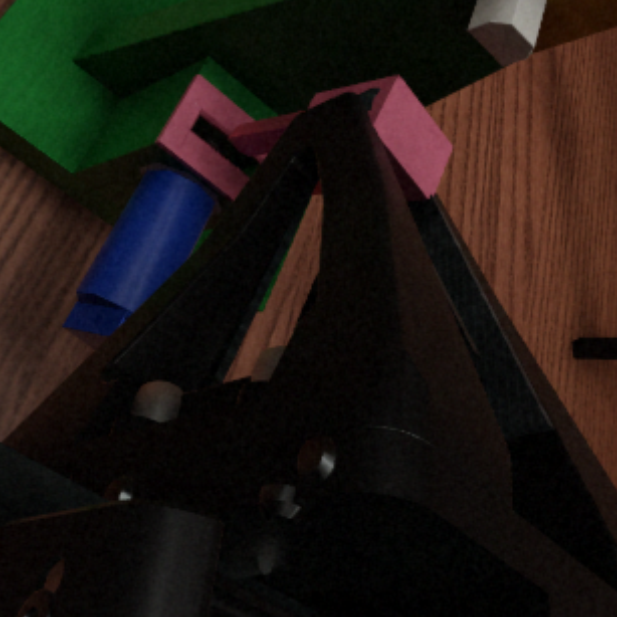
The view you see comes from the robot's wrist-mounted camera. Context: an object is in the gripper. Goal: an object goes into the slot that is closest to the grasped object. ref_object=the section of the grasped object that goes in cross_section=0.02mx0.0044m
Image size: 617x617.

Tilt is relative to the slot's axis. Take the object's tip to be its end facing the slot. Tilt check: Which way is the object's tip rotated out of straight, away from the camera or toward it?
The tip is rotated 5° toward the camera.
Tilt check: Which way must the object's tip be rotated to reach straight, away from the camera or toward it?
The tip must be rotated 5° away from the camera.
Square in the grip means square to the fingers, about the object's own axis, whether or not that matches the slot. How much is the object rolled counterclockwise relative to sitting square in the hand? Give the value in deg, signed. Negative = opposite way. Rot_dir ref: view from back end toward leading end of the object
-7
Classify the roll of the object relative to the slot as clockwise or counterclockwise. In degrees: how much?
clockwise, 6°
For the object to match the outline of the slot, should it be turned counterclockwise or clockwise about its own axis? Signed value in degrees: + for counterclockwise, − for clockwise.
+6
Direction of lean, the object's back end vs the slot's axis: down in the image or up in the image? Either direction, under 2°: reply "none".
down
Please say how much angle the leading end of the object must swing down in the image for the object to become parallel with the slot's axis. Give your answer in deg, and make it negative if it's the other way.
+5
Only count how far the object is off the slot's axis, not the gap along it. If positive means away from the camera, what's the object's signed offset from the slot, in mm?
-1.9 mm
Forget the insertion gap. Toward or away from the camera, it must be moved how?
Away from the camera
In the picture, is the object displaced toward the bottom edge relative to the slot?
Yes
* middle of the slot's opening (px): (229, 147)
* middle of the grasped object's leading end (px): (255, 162)
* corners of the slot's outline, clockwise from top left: (202, 111), (265, 162), (256, 182), (191, 130)
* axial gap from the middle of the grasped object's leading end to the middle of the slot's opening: 10.6 mm
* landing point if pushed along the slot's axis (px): (229, 170)
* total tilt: 7°
